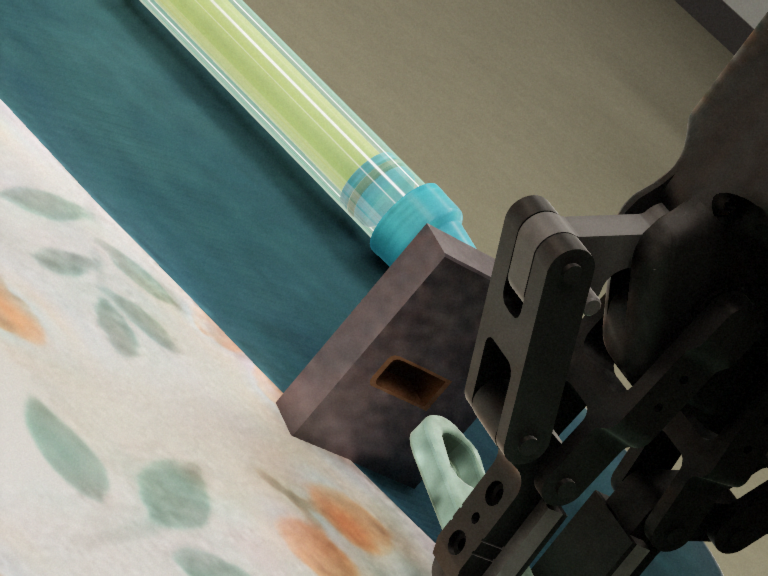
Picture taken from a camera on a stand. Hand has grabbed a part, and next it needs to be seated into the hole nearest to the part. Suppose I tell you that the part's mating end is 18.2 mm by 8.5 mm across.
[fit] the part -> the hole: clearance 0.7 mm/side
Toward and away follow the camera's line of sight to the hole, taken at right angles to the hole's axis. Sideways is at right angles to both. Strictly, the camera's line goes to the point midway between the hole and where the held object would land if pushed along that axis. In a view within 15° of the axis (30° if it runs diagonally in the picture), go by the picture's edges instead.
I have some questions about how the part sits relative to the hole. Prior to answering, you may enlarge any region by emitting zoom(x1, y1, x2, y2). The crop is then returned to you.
zoom(310, 340, 500, 530)
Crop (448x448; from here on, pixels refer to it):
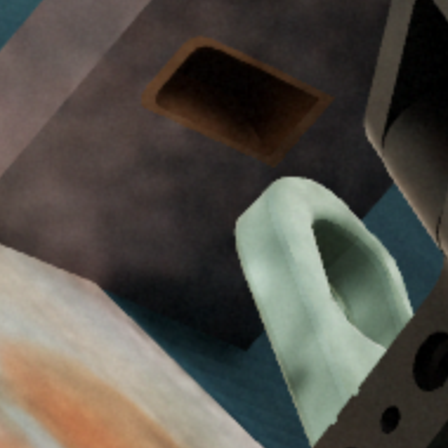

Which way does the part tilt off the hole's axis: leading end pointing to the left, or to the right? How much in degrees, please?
Right, 3°

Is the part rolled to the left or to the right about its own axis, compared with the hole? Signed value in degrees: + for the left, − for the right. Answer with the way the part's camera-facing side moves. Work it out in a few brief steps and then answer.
Across its leading end, its midline runs from (264, 222) to (310, 174)
Matched to the hole, that would run from (263, 222) to (310, 174)
So it's rolled about 1° to the left
Final answer: 1

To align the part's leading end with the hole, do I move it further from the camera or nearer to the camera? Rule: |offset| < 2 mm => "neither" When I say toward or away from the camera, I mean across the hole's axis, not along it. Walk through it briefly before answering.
Leading end at (287, 198), hole at (235, 99)
Gap along the axis ≈ 17.9 mm
Pushed straight in, it lands at (235, 102)
Its miss has a component of 2.4 px further from the camera
Scale that way ≈ 6.14 px/mm
Offset = 2.4 / 6.14 = 0.4 mm
Final answer: neither

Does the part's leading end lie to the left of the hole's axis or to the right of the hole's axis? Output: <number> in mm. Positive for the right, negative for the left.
-0.2

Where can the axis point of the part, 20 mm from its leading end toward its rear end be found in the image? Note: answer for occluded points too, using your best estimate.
(340, 320)

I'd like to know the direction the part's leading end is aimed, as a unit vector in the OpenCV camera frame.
[-0.29, -0.64, 0.71]

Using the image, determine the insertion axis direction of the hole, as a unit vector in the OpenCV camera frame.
[-0.32, -0.59, 0.74]
